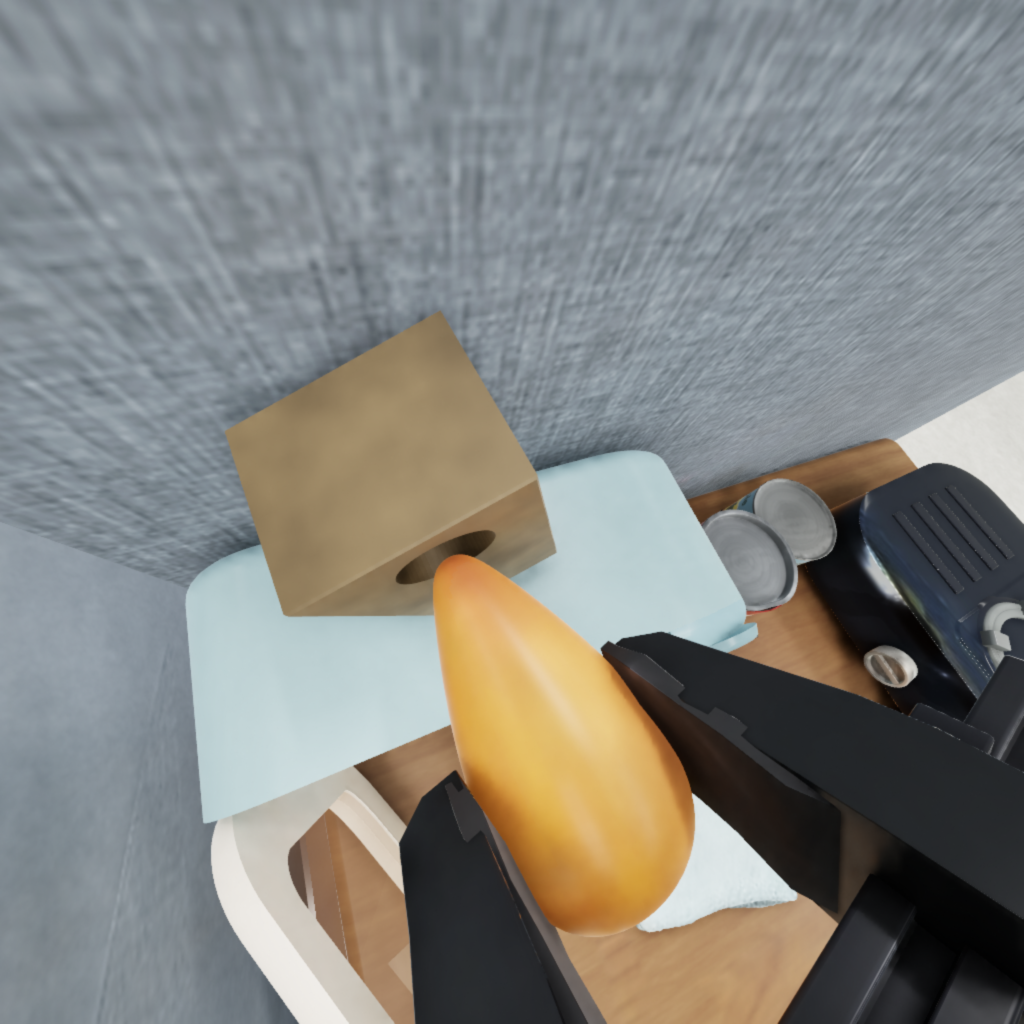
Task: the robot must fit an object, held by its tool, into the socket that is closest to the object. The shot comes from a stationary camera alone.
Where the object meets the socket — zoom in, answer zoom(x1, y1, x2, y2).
zoom(200, 390, 780, 970)
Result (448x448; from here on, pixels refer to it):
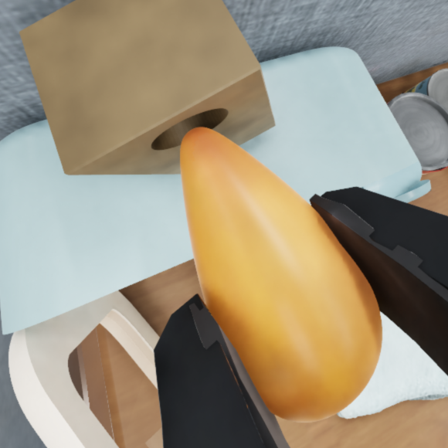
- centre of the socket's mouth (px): (191,130)
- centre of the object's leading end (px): (191,129)
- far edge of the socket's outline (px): (195,138)
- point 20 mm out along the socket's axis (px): (225,202)
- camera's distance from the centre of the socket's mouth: 8.1 cm
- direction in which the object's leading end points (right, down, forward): [-0.53, -0.80, 0.28]
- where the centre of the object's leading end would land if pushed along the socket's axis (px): (189,126)
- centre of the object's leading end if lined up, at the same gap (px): (193,133)
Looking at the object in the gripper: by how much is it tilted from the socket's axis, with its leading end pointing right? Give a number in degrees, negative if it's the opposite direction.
-5
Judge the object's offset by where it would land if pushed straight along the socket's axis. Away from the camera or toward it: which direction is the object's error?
Toward the camera.
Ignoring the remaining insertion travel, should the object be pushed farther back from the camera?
Yes.
